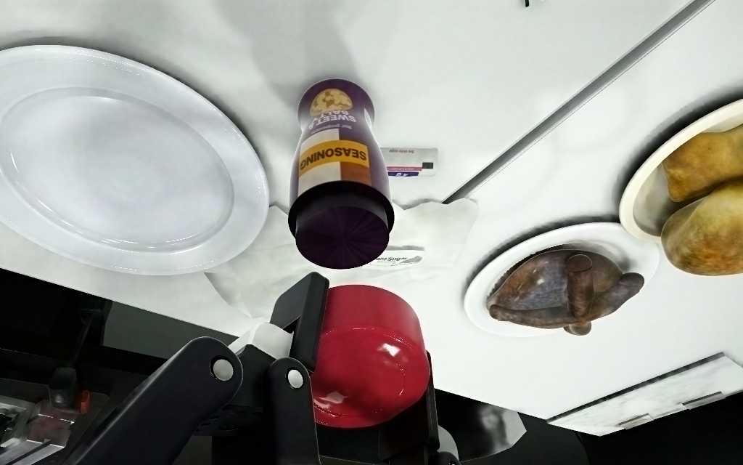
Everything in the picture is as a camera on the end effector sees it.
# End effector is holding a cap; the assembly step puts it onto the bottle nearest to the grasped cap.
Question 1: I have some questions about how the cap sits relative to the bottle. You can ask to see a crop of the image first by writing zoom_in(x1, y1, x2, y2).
zoom_in(190, 165, 490, 465)
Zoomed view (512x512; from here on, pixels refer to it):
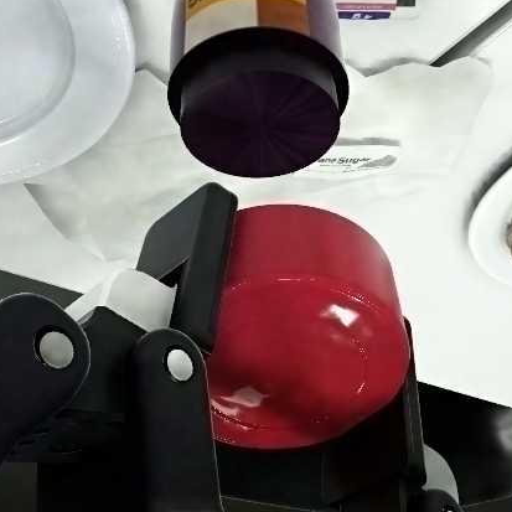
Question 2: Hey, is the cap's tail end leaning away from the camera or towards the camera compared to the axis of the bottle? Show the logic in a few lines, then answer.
If it were straight, the cap would be seen about 61° from end-on
It's seen about 46° from end-on
Its tail end leans 61 - 46 = 15° towards the camera, so its leading end points away from the camera
Final answer: Towards
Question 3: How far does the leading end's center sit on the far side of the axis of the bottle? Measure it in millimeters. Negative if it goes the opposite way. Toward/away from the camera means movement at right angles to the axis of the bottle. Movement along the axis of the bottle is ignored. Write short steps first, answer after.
Leading end at (278, 294), bottle at (261, 128)
Gap along the axis ≈ 49.8 mm
Pushed straight on, it lands at (267, 122)
Its miss has a component of 6.2 px towards the camera
Scale that way ≈ 2.57 px/mm
Offset = 6.2 / 2.57 = 2.4 mm
Final answer: -2.4
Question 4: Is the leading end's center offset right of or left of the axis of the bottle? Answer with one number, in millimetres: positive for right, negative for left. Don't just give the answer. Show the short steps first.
Leading end at (278, 294), bottle at (261, 128)
Gap along the axis ≈ 49.8 mm
Pushed straight on, it lands at (267, 122)
Its miss has a component of 7.1 px right
Scale that way ≈ 3.83 px/mm
Offset = 7.1 / 3.83 = 1.9 mm
Final answer: +1.9
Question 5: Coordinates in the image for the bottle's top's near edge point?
(257, 69)
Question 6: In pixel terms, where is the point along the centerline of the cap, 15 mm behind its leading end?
(280, 350)
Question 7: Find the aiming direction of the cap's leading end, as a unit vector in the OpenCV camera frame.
[-0.07, -0.52, 0.85]
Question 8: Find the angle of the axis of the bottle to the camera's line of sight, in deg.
48
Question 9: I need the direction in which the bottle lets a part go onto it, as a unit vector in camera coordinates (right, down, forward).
[-0.09, -0.73, 0.68]
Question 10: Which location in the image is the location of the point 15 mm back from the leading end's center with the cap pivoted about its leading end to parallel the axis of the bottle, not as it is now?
(282, 362)
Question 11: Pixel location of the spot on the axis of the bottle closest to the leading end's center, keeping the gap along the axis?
(270, 300)
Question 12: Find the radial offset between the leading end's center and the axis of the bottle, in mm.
3.0
